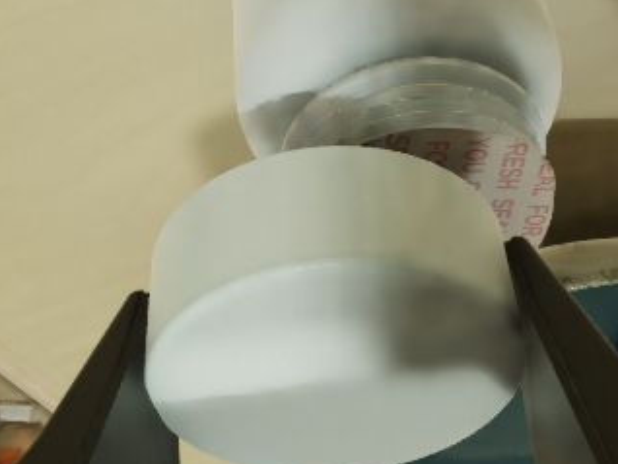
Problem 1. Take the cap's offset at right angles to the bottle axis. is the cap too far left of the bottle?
yes
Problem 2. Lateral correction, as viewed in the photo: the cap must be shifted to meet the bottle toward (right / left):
Right
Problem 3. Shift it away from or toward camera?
Away
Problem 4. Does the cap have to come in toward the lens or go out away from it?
out
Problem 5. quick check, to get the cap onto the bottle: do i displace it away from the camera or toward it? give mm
away from the camera, 5.7 mm
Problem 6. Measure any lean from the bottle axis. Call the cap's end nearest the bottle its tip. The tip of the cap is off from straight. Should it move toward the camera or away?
toward
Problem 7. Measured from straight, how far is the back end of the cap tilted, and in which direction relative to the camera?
2°, toward the camera
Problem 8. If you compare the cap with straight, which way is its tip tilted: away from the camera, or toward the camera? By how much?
Away from the camera, 2 degrees
